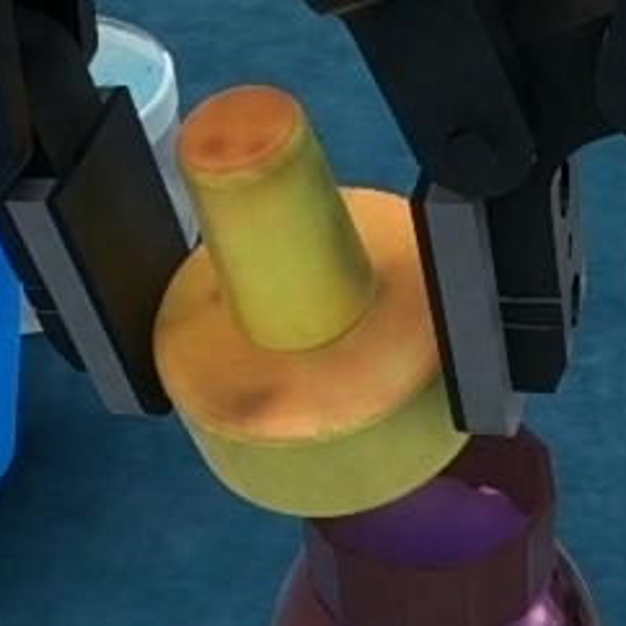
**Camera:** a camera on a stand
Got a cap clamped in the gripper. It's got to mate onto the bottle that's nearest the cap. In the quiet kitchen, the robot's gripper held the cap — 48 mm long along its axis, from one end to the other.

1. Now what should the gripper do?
Swing the cap's back end 10 degrees right and 11 degrees away from the camera, pivoting on its bottom. Shift the cap 11 mm right and 7 mm towards the camera. Then guide it straight on.

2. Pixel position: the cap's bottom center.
(342,393)

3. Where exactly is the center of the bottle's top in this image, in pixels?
(426,477)

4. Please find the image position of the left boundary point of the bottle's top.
(298,486)

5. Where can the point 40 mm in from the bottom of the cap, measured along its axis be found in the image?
(257,179)

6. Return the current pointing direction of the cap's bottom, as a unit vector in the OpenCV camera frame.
[0.22, 0.54, 0.81]

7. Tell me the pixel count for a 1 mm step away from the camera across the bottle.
5.1

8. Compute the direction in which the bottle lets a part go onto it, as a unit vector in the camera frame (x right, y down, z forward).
[0.06, 0.72, 0.70]

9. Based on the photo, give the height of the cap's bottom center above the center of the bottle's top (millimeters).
10 mm

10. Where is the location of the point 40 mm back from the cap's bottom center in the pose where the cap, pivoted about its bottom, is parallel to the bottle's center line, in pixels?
(316,128)

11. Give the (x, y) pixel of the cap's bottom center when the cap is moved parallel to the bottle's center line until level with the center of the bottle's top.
(347,446)
